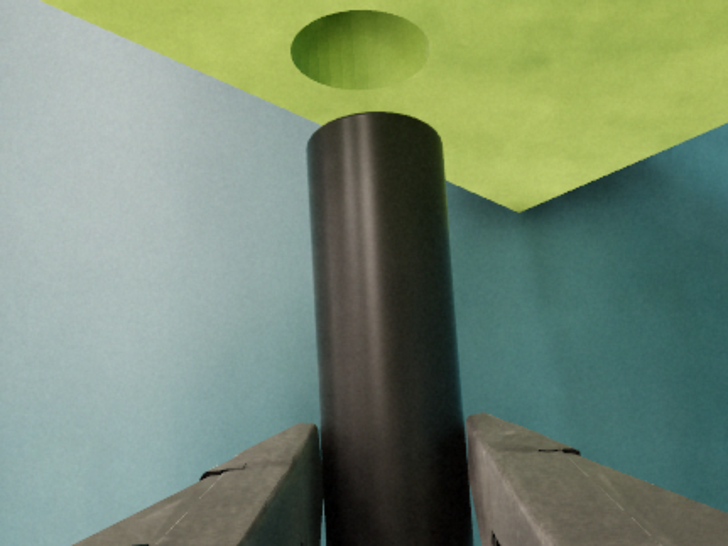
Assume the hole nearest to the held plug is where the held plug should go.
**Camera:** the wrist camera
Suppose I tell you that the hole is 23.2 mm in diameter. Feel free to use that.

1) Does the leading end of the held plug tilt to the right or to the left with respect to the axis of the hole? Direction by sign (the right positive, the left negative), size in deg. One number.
0
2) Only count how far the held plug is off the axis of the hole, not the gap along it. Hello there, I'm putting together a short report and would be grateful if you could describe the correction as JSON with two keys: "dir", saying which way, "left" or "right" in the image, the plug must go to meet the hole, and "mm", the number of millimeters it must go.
{"dir": "left", "mm": 1.2}
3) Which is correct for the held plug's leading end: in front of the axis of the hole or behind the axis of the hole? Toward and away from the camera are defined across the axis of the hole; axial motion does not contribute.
in front
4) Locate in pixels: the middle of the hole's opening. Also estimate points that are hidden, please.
(360, 52)
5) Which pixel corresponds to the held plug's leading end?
(374, 145)
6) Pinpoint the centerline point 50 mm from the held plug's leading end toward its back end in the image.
(394, 447)
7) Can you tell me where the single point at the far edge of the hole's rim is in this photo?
(363, 90)
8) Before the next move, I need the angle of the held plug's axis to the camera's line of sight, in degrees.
62 deg
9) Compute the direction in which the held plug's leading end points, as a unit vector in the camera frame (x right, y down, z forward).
[-0.08, -0.98, 0.19]
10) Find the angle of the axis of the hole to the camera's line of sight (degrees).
58 deg
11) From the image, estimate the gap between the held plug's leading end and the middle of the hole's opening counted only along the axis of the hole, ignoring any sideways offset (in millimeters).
18.5 mm
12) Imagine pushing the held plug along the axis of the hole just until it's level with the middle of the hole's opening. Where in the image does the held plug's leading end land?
(367, 40)
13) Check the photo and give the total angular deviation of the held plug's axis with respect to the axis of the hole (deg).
0 deg
